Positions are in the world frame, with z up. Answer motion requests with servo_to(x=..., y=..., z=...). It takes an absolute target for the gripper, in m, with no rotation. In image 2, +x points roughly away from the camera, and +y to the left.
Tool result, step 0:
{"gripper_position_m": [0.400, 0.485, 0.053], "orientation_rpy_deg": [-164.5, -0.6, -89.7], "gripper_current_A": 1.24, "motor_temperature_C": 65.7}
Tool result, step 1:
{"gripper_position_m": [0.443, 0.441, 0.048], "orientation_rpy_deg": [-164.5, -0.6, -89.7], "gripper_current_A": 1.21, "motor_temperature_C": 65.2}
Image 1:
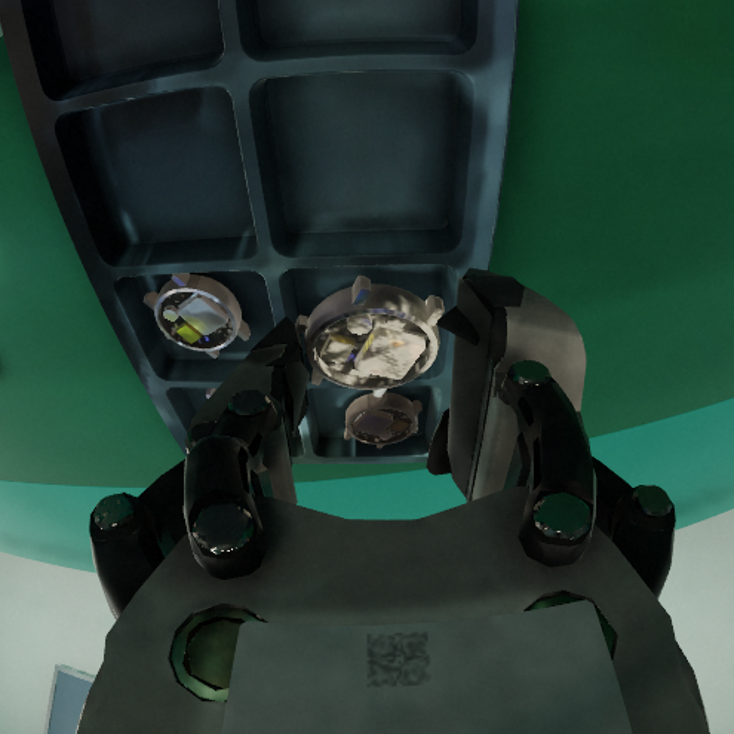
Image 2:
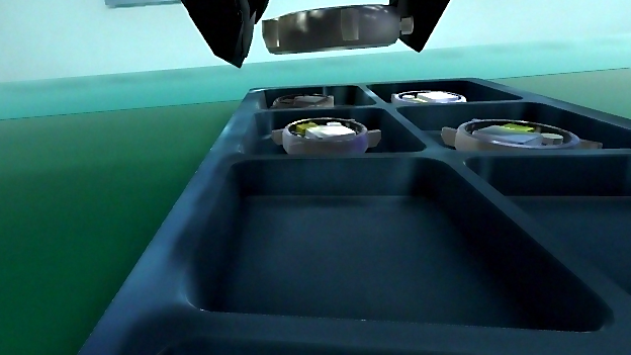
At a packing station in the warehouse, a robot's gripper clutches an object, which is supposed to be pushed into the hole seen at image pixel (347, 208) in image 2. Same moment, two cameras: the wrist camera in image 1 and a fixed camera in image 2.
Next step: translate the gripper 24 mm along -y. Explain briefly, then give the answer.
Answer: Now at [0.443, 0.441, 0.048]
Move by [0.000, -0.024, 0.000]
x: 0.443 + 0.000 = 0.443
y: 0.441 - 0.024 = 0.417
z: 0.048 + 0.000 = 0.048
=> servo_to(x=0.443, y=0.417, z=0.048)

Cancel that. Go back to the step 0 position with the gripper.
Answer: servo_to(x=0.400, y=0.485, z=0.053)

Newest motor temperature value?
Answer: 65.2 C
